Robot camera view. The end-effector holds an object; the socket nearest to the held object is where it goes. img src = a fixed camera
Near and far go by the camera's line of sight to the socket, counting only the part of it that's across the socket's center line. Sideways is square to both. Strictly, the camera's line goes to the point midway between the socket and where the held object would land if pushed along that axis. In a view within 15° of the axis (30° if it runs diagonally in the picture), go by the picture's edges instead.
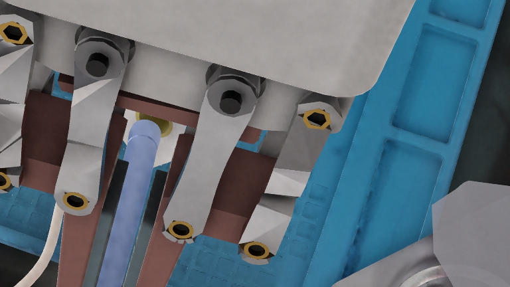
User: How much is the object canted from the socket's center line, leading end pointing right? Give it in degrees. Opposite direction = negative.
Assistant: -14
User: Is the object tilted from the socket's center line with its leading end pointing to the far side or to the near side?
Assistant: far side
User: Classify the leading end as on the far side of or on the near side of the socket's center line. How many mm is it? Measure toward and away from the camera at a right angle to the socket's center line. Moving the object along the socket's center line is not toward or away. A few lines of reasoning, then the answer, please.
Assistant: Leading end at (146, 130), socket at (154, 120)
Gap along the axis ≈ 6.5 mm
Pushed straight in, it lands at (154, 120)
Its miss has a component of 0.2 px to the far side
Scale that way ≈ 2.03 px/mm
Offset = 0.2 / 2.03 = 0.1 mm
=> 0.1 mm to the far side
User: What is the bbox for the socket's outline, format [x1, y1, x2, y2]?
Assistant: [139, 106, 169, 134]
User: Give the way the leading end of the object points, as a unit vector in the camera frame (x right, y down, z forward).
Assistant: [0.05, -0.55, 0.84]
